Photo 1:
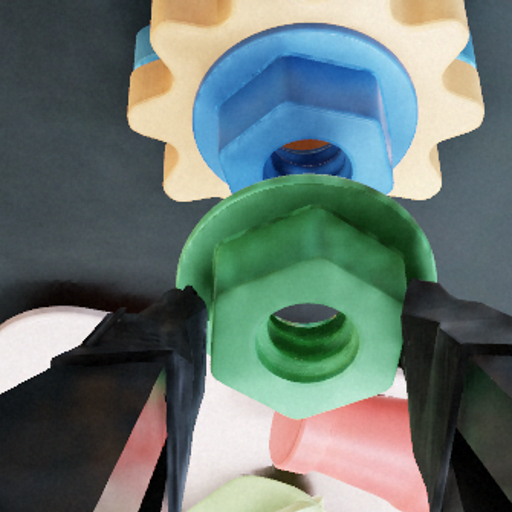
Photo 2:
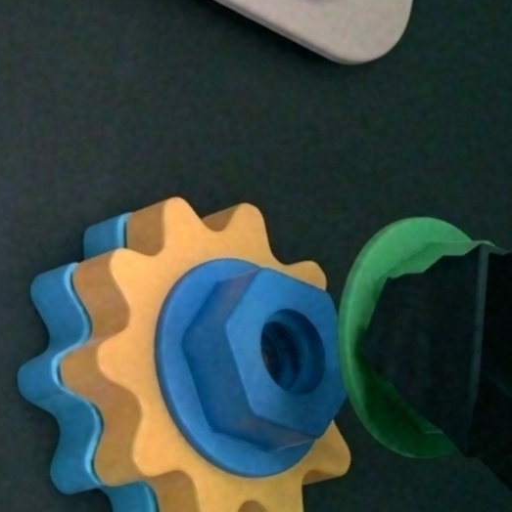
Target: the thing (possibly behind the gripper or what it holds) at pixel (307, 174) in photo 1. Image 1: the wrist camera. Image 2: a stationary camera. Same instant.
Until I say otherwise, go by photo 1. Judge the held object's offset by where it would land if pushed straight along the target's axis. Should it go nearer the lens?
No

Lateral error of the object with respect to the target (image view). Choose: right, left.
Left

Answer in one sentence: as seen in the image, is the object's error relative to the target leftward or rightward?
Its error is leftward.

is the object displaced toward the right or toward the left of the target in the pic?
toward the left

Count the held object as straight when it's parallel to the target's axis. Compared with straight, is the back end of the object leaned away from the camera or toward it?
Toward the camera
